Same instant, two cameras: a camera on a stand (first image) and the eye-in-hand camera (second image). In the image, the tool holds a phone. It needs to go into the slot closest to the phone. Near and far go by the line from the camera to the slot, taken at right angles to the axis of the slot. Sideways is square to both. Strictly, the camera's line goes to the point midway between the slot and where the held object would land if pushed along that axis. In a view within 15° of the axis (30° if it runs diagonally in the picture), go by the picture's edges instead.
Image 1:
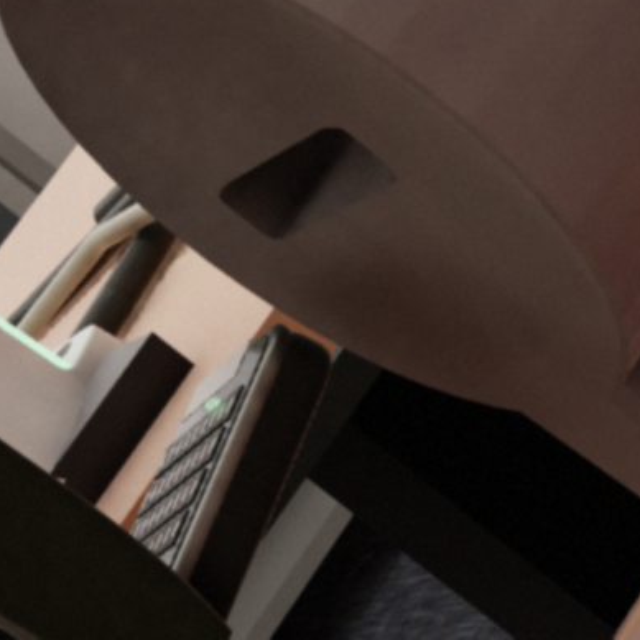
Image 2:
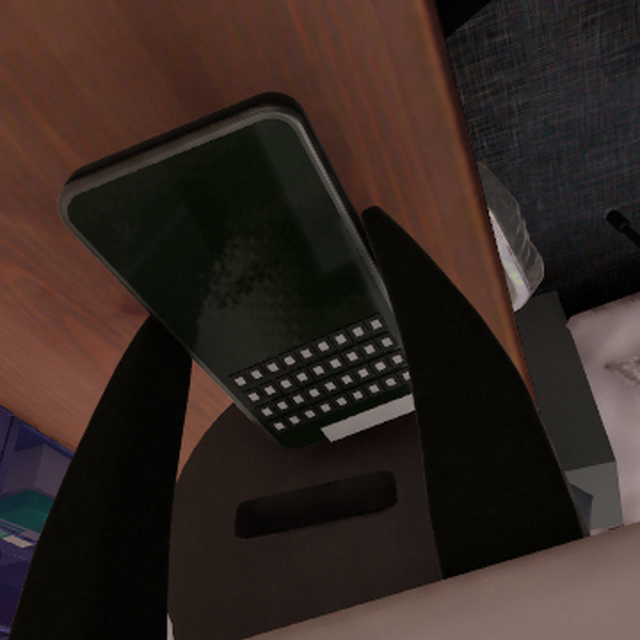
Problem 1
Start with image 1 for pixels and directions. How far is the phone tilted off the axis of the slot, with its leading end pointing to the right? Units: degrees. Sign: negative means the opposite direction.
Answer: -11
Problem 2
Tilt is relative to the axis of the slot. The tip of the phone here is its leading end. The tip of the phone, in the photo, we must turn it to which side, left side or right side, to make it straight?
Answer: right
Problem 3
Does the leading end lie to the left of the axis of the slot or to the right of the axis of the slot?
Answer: Right
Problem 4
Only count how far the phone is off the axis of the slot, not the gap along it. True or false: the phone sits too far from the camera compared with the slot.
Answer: True
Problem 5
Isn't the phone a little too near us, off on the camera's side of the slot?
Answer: No
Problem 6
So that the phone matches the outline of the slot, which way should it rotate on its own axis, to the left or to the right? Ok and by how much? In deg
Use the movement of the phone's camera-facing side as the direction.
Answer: Right, 6°
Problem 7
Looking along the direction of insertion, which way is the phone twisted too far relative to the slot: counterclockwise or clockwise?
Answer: counterclockwise
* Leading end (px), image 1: (264, 365)
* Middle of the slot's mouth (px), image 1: (302, 185)
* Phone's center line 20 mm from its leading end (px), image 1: (219, 473)
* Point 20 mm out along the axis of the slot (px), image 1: (232, 284)
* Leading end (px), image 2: (364, 417)
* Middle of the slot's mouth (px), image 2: (312, 505)
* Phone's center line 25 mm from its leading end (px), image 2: (326, 366)
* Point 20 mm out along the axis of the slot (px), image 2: (286, 482)
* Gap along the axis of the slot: 18.5 mm
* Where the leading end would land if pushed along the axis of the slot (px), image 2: (383, 442)
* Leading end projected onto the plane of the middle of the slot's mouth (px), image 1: (325, 277)
